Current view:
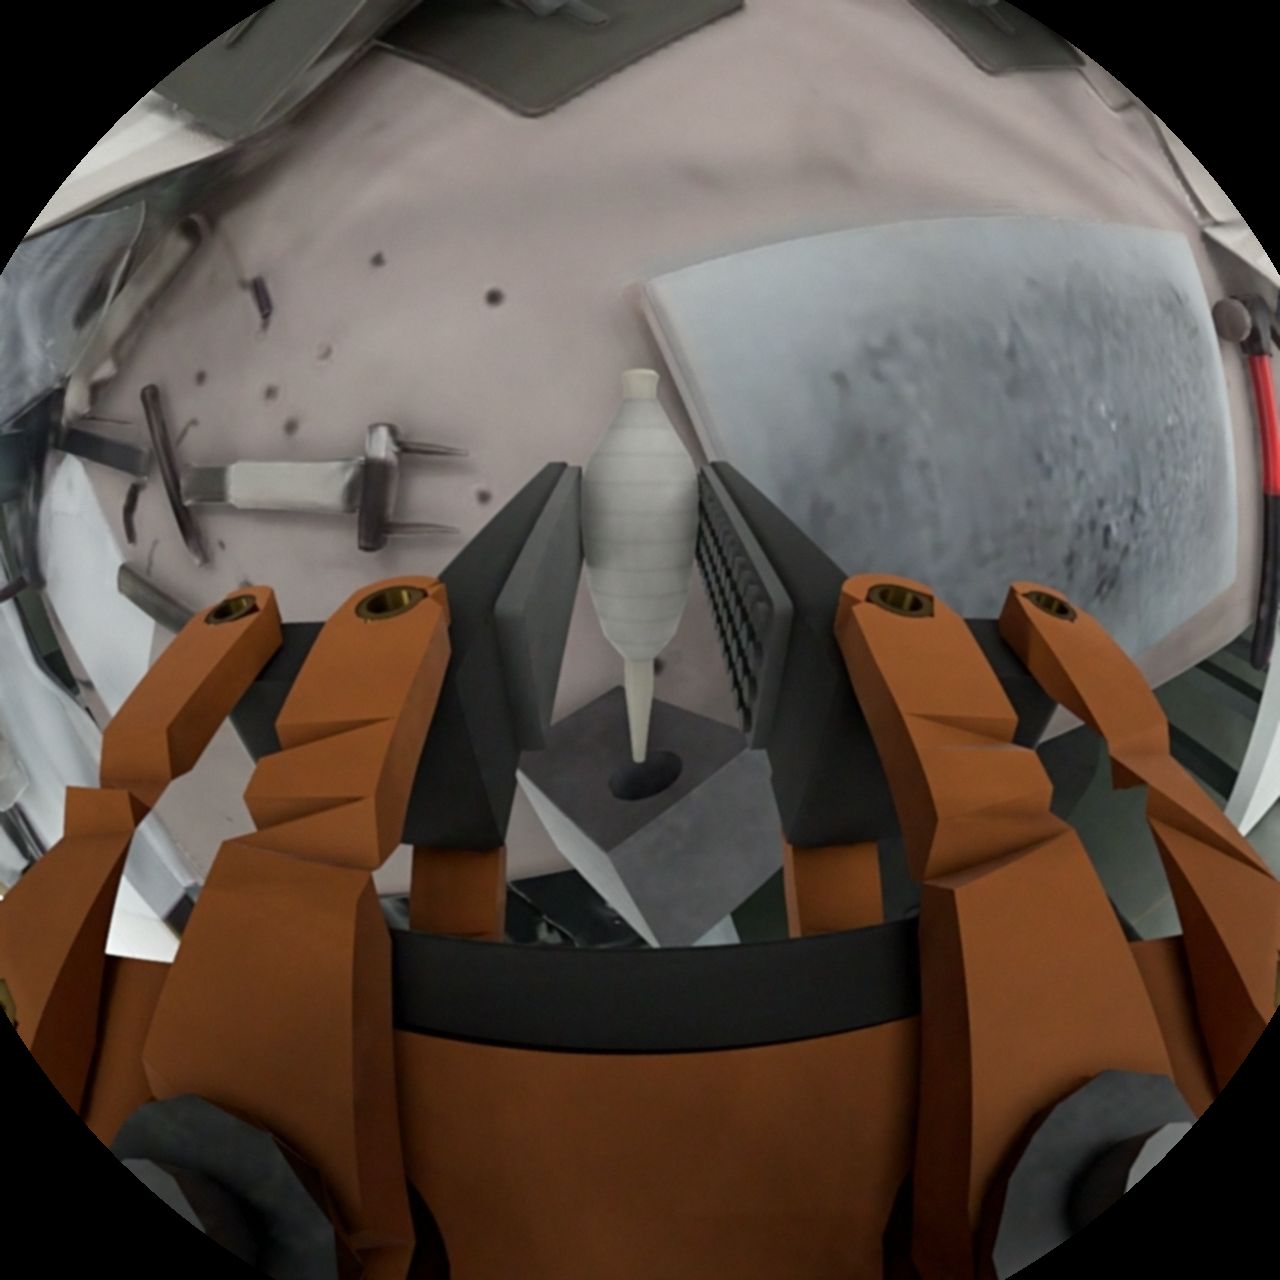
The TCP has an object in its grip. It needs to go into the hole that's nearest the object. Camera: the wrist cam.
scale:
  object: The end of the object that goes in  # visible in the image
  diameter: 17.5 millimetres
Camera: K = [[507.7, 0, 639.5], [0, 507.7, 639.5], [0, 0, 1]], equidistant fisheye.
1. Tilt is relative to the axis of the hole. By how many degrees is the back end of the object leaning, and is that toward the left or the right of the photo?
19°, toward the right.
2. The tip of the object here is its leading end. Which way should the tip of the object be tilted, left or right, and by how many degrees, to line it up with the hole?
Right, 19 degrees
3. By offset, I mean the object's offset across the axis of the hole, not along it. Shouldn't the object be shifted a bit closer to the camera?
Yes
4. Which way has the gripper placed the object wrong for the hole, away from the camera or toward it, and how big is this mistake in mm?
Away from the camera, 0.8 mm.
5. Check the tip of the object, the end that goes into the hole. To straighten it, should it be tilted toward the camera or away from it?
Toward the camera
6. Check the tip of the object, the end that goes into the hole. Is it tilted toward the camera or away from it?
Away from it
